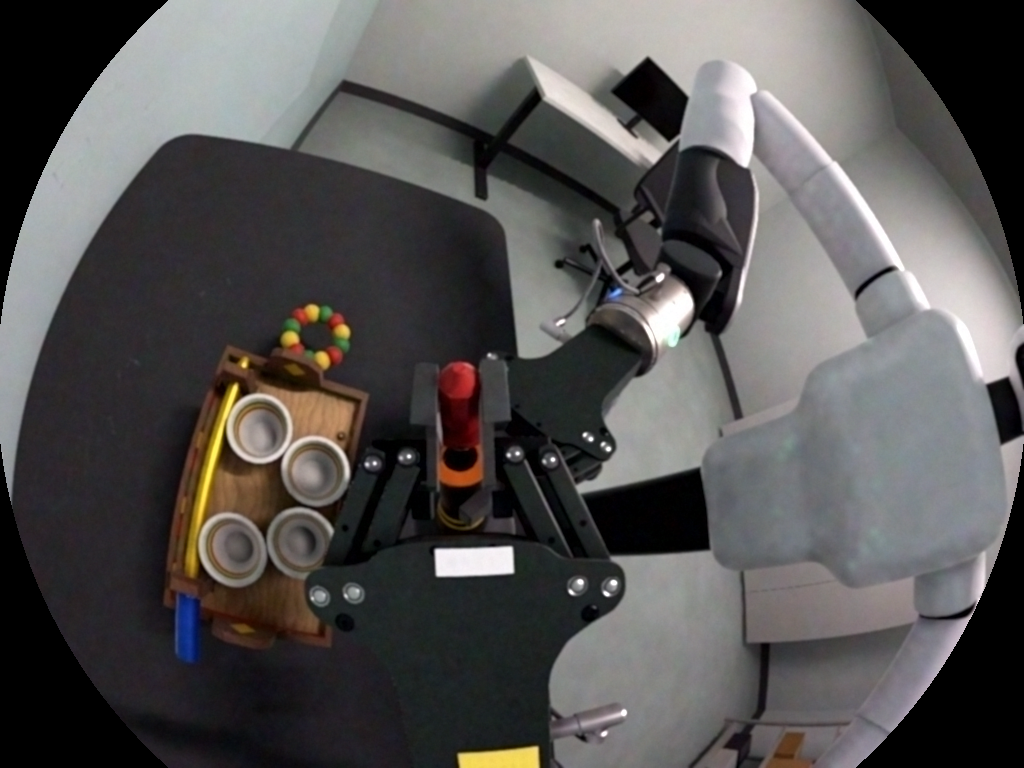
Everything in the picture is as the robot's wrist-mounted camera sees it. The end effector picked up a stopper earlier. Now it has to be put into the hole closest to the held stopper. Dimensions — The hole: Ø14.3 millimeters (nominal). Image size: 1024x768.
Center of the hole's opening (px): (459, 455)
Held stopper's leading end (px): (460, 437)
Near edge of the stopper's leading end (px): (461, 452)
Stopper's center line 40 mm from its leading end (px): (459, 378)
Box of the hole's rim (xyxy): [441, 440, 477, 471]
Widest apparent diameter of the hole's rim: 36 px
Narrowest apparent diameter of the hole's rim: 31 px
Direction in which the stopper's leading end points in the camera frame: [-0.11, 0.57, 0.81]
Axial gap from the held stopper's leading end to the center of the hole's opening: 8.3 mm
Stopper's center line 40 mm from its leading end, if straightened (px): (458, 367)
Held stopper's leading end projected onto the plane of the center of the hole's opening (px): (460, 448)
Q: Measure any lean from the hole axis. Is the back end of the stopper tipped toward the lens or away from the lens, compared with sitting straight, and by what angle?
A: Toward the lens, 7°
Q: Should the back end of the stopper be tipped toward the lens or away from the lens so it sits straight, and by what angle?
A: Away from the lens, 7°
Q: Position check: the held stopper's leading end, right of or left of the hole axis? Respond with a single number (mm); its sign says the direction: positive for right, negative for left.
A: 0.8
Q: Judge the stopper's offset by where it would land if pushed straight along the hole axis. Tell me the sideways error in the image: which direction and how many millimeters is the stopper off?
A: Right, 0.8 mm
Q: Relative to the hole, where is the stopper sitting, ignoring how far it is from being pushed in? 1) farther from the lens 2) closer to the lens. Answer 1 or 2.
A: 1
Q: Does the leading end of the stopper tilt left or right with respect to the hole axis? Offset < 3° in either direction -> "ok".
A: ok
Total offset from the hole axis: 3.8 mm
